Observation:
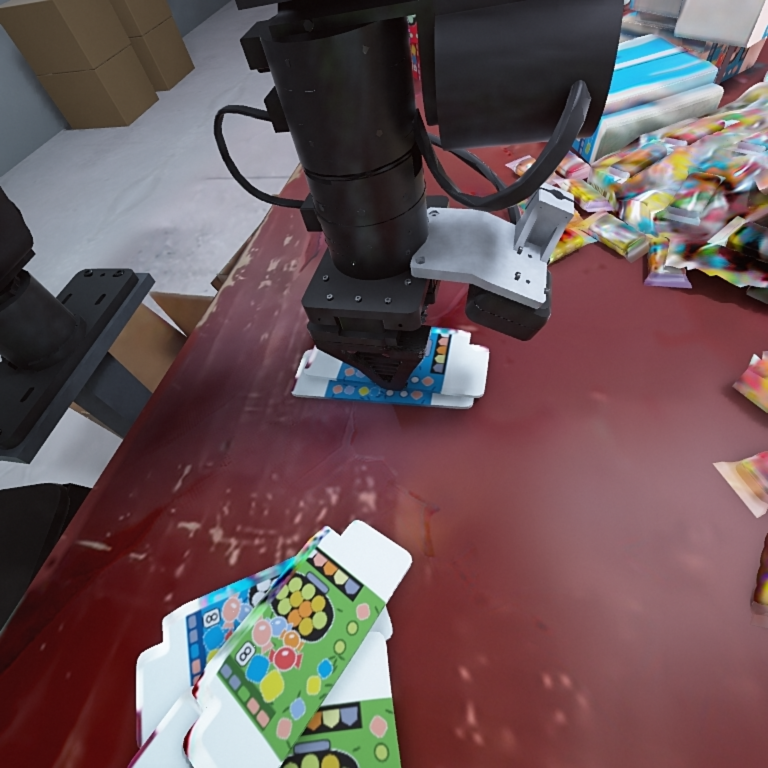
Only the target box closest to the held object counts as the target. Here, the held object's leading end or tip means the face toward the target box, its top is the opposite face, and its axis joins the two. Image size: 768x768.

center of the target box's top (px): [383, 367]
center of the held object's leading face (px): [397, 355]
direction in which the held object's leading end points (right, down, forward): [0.15, 0.58, 0.80]
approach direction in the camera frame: [0.15, 0.57, 0.80]
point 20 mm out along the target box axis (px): [379, 350]
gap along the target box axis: 1.0 mm
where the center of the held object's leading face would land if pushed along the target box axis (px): [397, 356]
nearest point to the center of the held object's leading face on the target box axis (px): [383, 367]
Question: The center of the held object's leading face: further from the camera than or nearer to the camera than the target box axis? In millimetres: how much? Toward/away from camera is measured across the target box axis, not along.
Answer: further, 7.7 mm
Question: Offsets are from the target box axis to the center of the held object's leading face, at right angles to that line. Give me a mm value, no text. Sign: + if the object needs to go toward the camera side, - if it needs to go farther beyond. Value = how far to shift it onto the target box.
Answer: 7.7
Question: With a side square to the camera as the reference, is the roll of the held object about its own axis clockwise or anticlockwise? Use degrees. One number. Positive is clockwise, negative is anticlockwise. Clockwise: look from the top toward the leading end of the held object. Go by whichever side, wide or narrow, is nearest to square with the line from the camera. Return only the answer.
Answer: 22
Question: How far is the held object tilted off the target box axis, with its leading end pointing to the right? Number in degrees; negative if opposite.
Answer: 0
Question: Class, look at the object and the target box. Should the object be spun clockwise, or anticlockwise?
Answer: anticlockwise
